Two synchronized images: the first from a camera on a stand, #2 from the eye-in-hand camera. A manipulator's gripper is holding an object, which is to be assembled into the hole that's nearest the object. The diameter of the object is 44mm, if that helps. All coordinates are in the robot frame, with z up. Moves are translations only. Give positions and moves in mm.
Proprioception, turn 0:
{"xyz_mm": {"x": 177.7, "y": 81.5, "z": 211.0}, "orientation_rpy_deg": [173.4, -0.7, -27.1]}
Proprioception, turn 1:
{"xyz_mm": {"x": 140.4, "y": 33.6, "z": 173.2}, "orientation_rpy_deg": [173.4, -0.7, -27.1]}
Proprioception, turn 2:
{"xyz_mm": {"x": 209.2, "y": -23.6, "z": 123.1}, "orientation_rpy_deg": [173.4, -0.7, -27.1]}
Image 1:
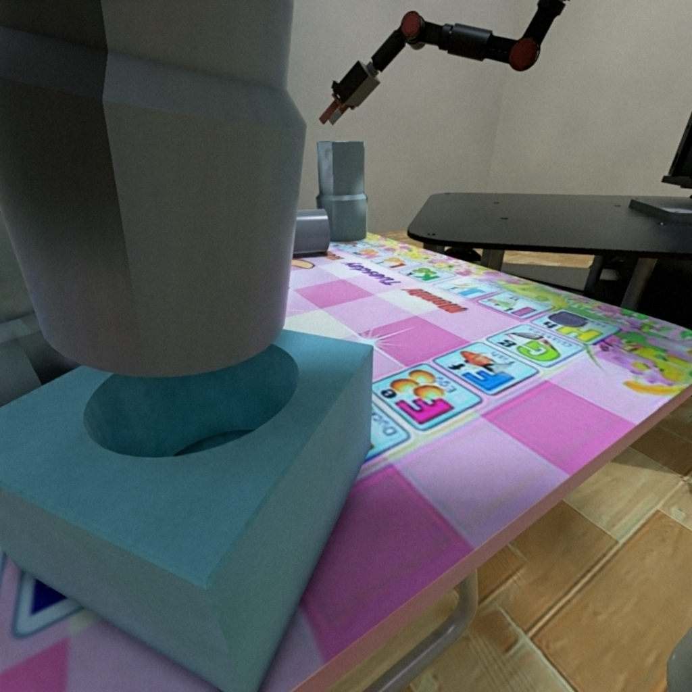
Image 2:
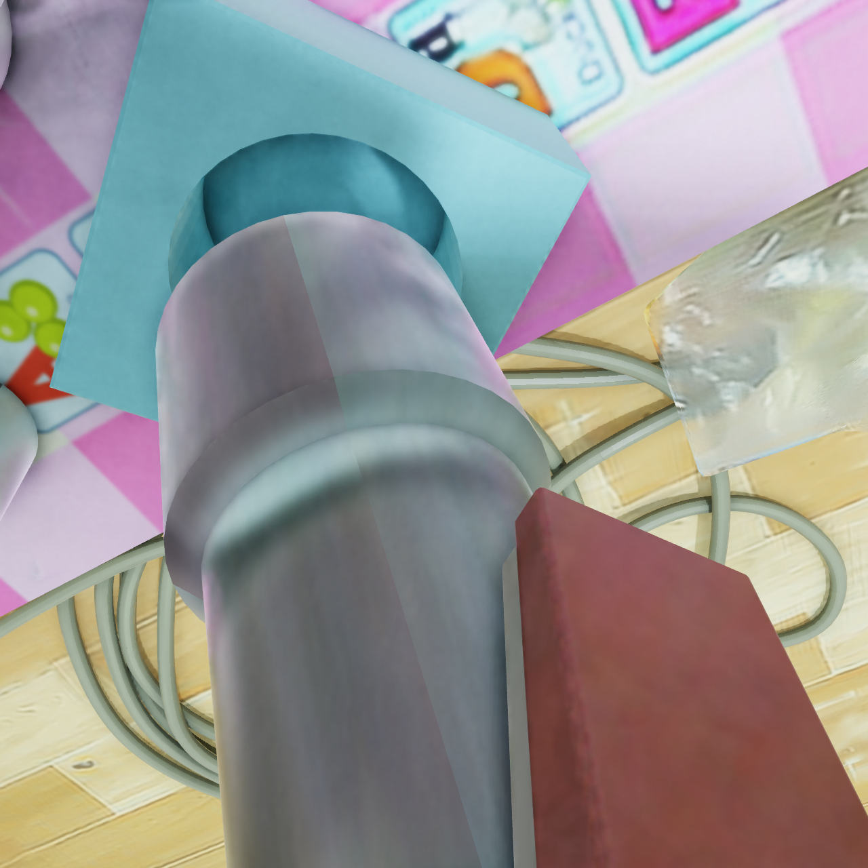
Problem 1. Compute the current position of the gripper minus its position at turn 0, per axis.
{"x": 31.5, "y": -105.1, "z": -87.9}
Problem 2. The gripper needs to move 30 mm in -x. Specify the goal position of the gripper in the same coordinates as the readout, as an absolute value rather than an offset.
{"x": 179.2, "y": -23.6, "z": 123.1}
